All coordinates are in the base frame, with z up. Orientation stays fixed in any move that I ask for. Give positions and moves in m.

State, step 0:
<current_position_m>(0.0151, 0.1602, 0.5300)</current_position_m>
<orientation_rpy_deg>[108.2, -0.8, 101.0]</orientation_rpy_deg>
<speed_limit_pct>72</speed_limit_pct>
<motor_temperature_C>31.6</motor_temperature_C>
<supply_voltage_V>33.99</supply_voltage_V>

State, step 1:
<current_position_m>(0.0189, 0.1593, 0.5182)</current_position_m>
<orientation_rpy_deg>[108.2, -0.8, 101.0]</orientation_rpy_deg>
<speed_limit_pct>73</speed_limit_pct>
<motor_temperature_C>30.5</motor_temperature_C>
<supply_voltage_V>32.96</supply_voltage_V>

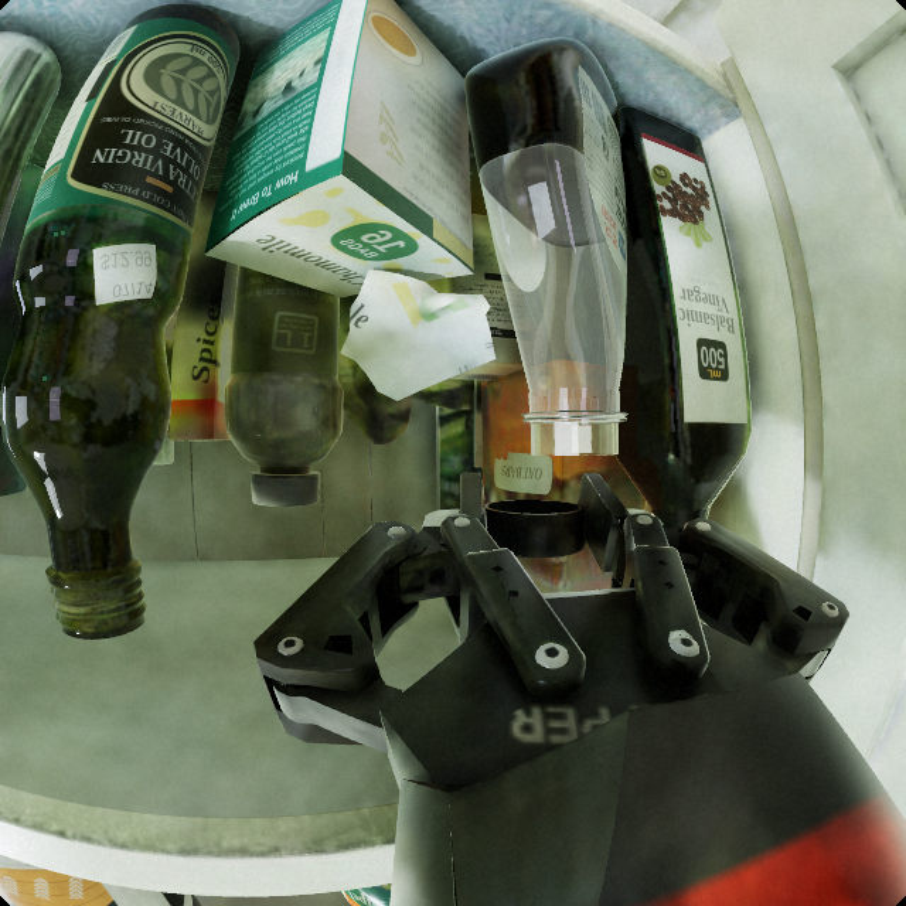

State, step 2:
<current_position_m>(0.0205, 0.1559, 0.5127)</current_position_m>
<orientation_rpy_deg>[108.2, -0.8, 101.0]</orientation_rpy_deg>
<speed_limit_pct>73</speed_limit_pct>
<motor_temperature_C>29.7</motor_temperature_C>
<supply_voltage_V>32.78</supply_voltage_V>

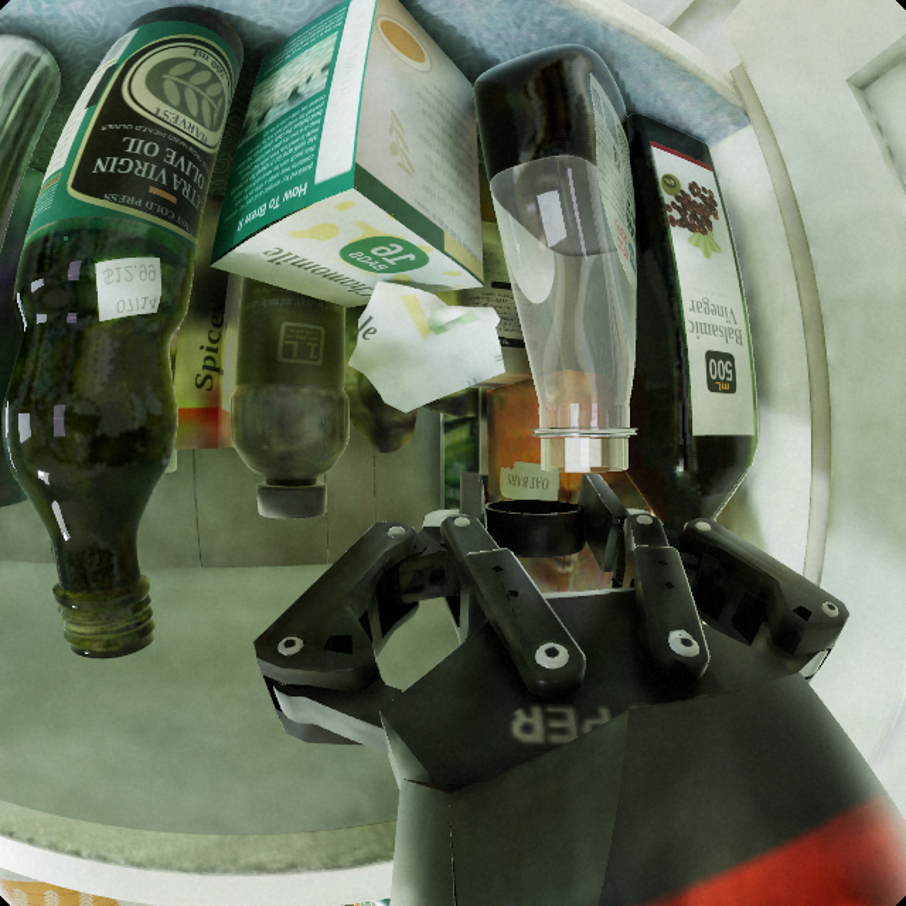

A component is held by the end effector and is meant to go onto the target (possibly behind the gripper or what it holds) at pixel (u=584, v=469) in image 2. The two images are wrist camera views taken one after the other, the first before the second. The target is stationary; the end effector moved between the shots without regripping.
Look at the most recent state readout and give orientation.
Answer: [108.2, -0.8, 101.0]
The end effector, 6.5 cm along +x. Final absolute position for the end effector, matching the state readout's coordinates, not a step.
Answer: (0.0855, 0.1559, 0.5127)
